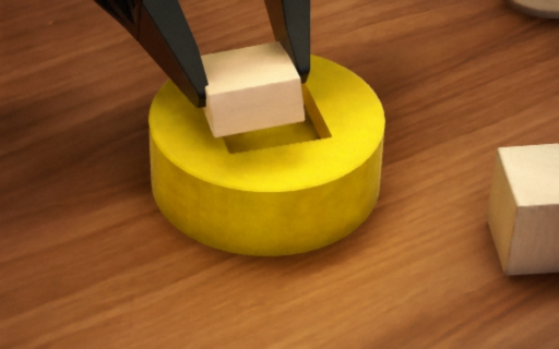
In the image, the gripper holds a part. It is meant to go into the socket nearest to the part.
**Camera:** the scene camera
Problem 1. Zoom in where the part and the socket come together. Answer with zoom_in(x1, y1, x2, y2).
zoom_in(40, 0, 300, 260)
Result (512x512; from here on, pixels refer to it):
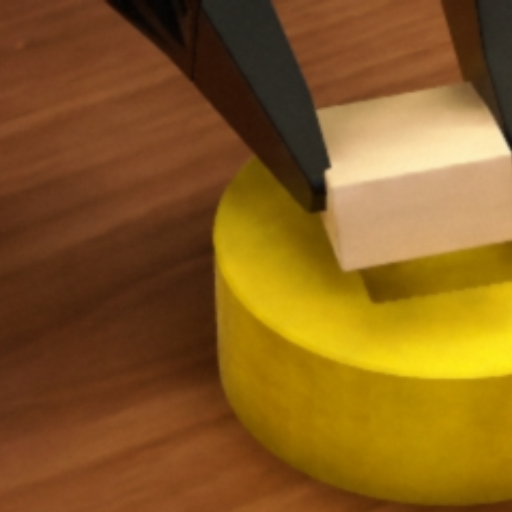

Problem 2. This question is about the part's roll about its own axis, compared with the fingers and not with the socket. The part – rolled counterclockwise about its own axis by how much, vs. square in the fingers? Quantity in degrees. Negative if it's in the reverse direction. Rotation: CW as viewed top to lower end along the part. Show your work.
Across its lower end, its midline runs from [326, 233] to [502, 200]
Square in the fingers, that would run from [328, 237] to [500, 196]
So it's rolled about 6° clockwise
Answer: -6

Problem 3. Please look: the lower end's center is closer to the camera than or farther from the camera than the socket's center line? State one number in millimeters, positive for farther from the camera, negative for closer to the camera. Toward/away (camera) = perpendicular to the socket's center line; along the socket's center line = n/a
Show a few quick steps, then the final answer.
Lower end at [415, 217], socket at [446, 226]
Gap along the axis ≈ 8.9 mm
Pushed straight in, it lands at [414, 260]
Its miss has a component of 34.9 px closer to the camera
Scale that way ≈ 3.74 px/mm
Offset = 34.9 / 3.74 = 9.3 mm
Answer: -9.3

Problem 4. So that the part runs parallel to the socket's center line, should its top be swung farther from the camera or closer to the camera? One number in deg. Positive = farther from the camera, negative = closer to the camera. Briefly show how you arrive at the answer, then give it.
If it were straight, the part would be seen about 53° from end-on
It's seen about 62° from end-on
Its top leans 62 - 53 = 9° farther from the camera, so its lower end points closer to the camera
Answer: -9

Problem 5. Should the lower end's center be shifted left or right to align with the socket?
Right

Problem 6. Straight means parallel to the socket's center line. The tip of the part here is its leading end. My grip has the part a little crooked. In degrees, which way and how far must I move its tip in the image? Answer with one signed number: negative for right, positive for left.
7°

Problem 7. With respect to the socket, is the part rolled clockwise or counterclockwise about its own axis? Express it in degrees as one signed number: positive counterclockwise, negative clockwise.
-4

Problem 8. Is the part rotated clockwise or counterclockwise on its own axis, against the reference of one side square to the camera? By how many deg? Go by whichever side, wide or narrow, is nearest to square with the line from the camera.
Counterclockwise, 8°
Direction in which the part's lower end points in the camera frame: [0.10, 0.86, 0.50]
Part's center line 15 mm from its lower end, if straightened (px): [415, 140]
